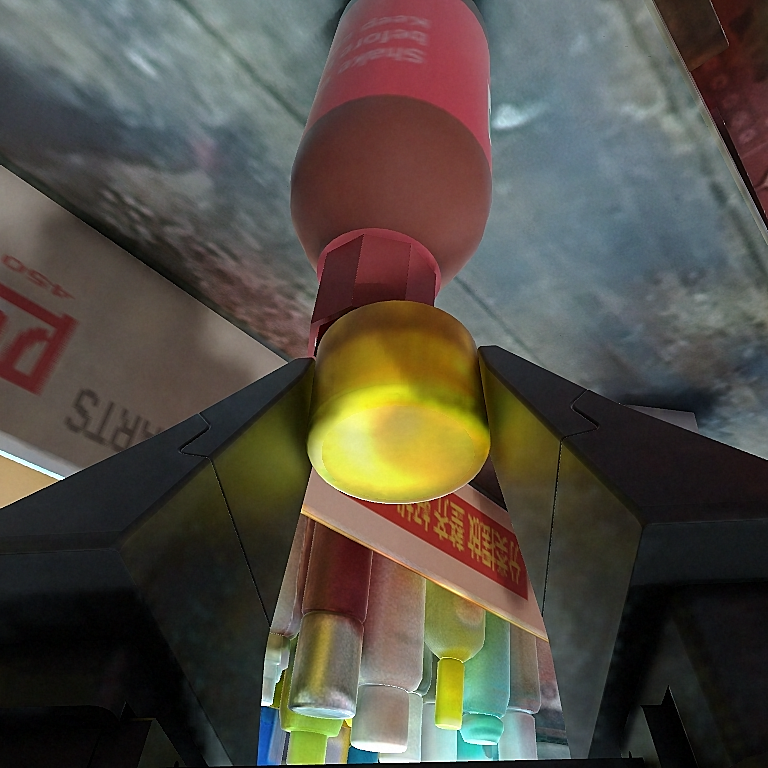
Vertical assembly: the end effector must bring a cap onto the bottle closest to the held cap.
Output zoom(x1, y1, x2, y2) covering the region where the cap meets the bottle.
zoom(270, 250, 570, 550)
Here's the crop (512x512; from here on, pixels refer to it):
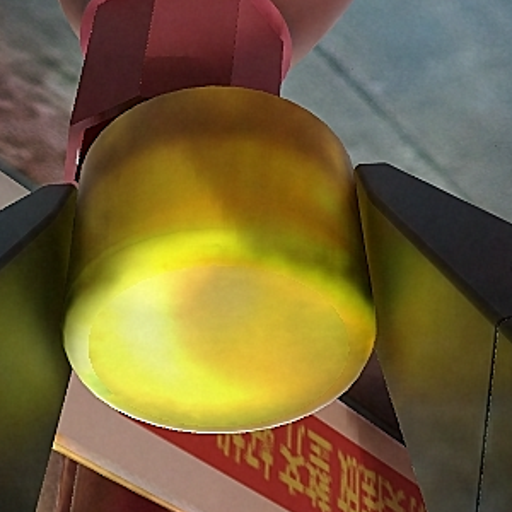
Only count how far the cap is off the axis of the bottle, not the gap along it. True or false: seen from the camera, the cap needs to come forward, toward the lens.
False
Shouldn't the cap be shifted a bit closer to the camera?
No
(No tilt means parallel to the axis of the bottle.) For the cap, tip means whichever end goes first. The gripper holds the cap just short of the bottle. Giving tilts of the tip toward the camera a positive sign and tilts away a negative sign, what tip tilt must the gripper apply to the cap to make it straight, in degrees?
+8°
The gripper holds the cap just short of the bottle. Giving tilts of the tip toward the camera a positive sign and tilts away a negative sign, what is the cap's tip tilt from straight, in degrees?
-8°
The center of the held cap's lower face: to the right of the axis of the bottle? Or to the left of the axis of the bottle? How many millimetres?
Right, 7 mm
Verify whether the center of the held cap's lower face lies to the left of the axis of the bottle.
No
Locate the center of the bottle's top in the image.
[166, 173]
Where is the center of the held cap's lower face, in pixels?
[216, 185]
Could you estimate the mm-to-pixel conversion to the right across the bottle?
7.6
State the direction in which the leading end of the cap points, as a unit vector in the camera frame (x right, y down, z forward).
[0.01, -0.71, 0.70]
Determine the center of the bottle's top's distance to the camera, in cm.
13.6 cm
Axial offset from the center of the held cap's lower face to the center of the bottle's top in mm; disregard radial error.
5 mm
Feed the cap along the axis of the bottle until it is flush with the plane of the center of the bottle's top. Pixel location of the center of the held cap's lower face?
[220, 155]
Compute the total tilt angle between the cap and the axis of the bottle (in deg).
9°
